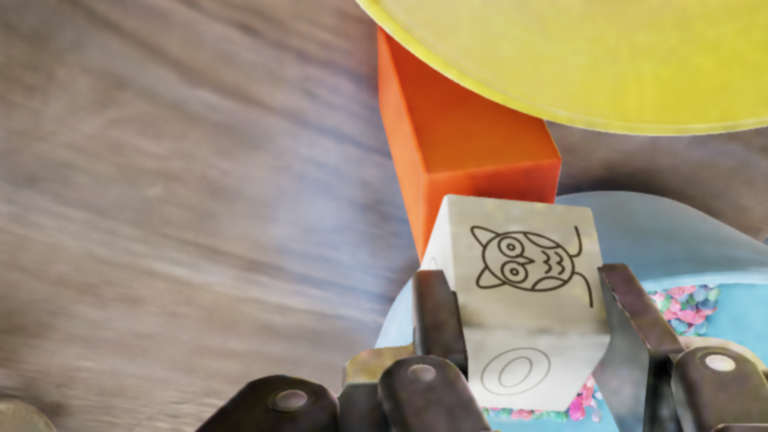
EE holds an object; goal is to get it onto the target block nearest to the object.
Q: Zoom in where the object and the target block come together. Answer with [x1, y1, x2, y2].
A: [270, 50, 640, 420]
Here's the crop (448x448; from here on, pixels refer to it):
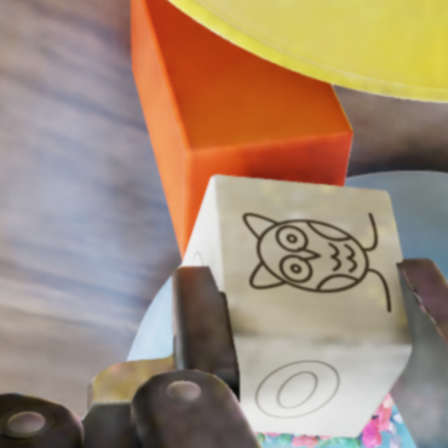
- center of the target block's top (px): [265, 203]
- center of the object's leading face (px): [277, 235]
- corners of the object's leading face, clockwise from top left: [210, 171], [390, 187], [334, 290], [175, 278]
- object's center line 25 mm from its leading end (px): [293, 363]
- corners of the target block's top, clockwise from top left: [186, 151], [356, 131], [335, 249], [183, 269]
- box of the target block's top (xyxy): [183, 131, 356, 269]
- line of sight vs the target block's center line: 47°
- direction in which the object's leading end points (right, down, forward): [-0.02, -0.78, 0.63]
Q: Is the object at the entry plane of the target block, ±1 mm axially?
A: no
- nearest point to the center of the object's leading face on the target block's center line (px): [276, 232]
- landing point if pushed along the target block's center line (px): [267, 206]
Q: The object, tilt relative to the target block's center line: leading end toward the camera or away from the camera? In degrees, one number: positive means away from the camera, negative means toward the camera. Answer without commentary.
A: -4
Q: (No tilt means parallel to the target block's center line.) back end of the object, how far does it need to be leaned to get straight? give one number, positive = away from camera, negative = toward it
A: -4°
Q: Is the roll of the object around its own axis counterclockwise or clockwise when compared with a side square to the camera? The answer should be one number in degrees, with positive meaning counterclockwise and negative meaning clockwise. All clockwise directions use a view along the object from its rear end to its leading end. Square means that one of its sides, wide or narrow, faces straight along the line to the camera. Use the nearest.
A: -19
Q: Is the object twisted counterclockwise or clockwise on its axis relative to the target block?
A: clockwise
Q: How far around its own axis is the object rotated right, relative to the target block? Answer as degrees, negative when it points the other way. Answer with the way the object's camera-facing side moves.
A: 9
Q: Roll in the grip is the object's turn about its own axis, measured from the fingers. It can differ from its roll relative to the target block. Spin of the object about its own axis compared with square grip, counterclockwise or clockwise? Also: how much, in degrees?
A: clockwise, 9°
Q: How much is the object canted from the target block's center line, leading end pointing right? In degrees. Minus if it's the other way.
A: 10
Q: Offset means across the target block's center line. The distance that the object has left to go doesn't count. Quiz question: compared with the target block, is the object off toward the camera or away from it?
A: Away from it
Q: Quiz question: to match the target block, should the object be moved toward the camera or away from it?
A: Toward it
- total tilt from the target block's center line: 11°
